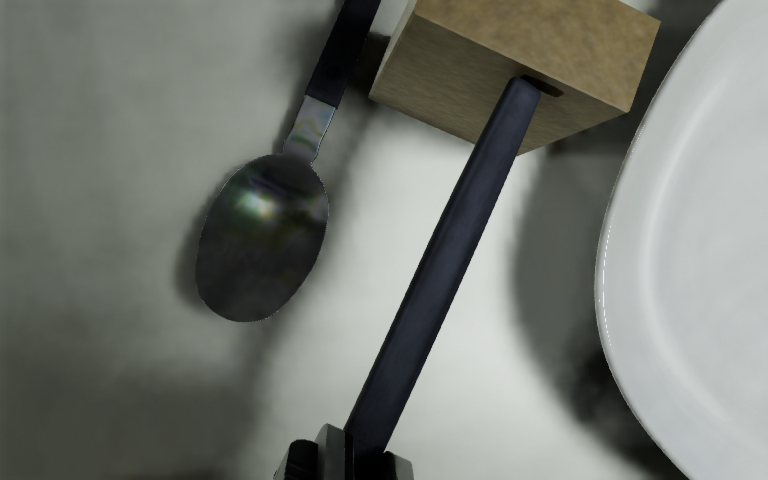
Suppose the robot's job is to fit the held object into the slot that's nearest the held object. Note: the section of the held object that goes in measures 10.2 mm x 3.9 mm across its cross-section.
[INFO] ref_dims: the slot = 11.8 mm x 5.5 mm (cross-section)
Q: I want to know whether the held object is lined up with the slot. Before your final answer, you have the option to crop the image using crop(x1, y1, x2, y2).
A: crop(400, 10, 590, 200)
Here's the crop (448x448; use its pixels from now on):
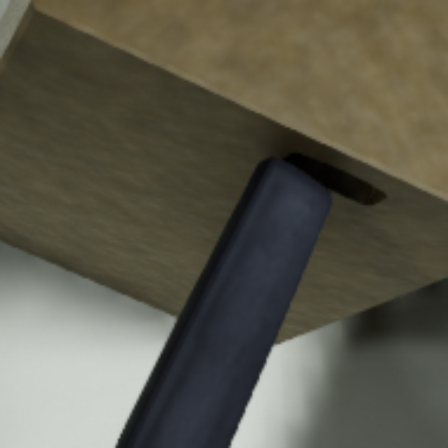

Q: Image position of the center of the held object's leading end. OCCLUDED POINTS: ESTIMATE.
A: [300, 172]

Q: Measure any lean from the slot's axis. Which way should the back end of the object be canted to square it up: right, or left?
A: It should be canted right.

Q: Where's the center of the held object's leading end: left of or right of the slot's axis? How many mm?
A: 3.5 mm left

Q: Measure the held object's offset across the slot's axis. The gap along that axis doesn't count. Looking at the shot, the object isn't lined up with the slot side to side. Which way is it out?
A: Left

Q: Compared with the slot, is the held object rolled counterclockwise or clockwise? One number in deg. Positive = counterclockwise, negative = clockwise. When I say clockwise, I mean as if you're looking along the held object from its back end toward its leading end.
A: -10

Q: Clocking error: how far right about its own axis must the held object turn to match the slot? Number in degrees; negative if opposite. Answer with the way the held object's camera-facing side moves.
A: -10

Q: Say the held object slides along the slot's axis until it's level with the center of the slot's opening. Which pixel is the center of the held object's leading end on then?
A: [302, 168]

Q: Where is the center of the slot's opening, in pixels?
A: [333, 179]

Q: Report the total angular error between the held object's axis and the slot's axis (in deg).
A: 4

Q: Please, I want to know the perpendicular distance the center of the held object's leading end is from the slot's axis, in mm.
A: 3.6
